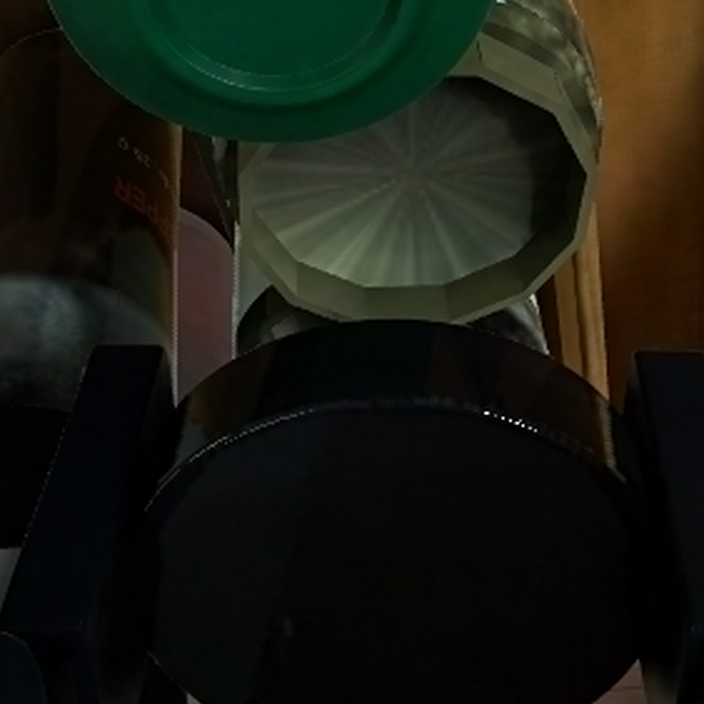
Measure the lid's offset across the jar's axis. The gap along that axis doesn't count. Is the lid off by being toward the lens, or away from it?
Away from the lens, 2 mm.
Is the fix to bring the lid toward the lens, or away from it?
Toward the lens, 2 mm.
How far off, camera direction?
2 mm too far from the camera.
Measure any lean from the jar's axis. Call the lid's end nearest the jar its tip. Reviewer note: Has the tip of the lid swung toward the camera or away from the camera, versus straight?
The tip has swung 9.7° away from the camera.
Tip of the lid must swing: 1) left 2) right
1
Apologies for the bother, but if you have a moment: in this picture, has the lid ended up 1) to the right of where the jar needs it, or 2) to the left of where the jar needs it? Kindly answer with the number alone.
2
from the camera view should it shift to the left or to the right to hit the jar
to the right
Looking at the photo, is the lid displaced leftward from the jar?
Yes
